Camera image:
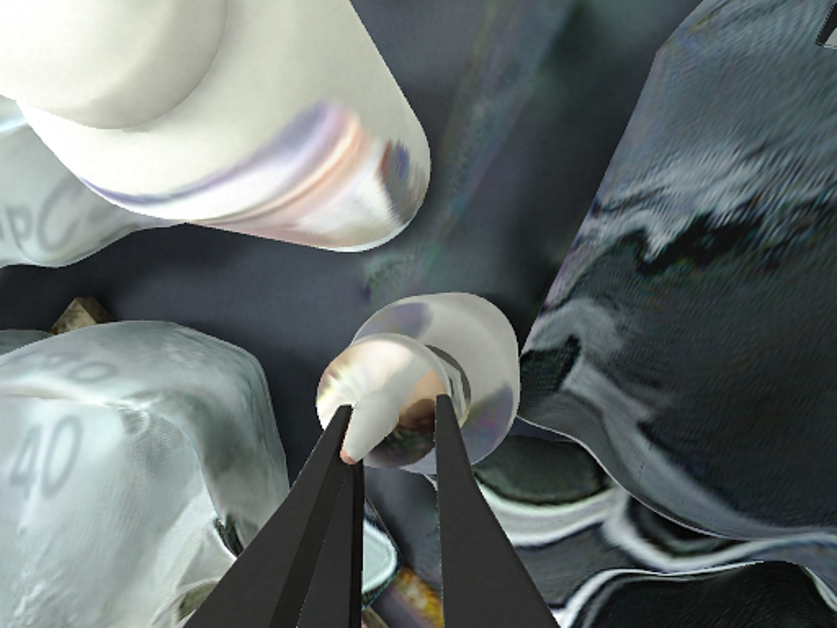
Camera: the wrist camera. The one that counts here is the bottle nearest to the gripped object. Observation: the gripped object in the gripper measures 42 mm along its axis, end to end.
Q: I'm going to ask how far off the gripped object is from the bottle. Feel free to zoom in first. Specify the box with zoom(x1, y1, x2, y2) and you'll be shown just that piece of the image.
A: zoom(300, 270, 540, 510)
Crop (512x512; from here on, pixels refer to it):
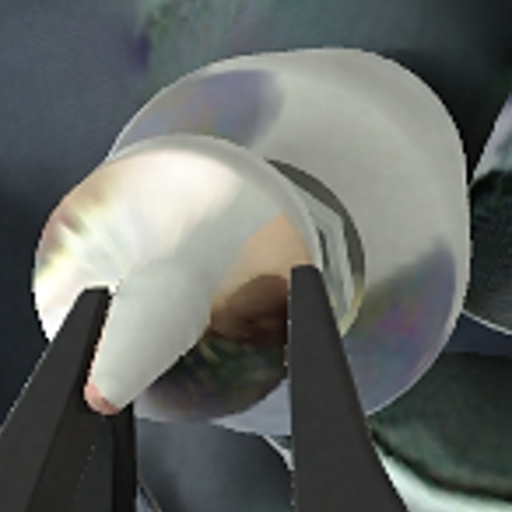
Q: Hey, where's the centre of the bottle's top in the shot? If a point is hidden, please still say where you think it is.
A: (241, 283)
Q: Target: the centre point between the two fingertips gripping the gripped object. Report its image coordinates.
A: (208, 301)
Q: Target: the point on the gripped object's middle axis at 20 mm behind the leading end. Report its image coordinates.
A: (156, 315)
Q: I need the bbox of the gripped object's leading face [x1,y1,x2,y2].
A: [66, 132, 323, 380]
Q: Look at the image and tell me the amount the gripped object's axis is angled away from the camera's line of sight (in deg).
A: 24
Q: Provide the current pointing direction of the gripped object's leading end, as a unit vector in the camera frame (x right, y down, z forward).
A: [0.17, -0.21, 0.96]
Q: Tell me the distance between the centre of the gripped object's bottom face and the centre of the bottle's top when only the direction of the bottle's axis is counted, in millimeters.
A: 6
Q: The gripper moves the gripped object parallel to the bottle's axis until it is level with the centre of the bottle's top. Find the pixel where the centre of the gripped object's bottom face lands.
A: (200, 251)
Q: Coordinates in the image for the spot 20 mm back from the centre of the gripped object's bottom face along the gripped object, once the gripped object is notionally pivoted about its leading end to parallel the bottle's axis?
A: (155, 291)
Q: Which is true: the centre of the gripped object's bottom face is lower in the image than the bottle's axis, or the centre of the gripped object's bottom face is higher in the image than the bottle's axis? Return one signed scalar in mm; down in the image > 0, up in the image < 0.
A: -5
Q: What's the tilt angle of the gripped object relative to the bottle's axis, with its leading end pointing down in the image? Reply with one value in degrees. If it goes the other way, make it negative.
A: -9
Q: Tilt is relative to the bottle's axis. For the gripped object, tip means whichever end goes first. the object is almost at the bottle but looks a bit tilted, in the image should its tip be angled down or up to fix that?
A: its tip should be angled down.
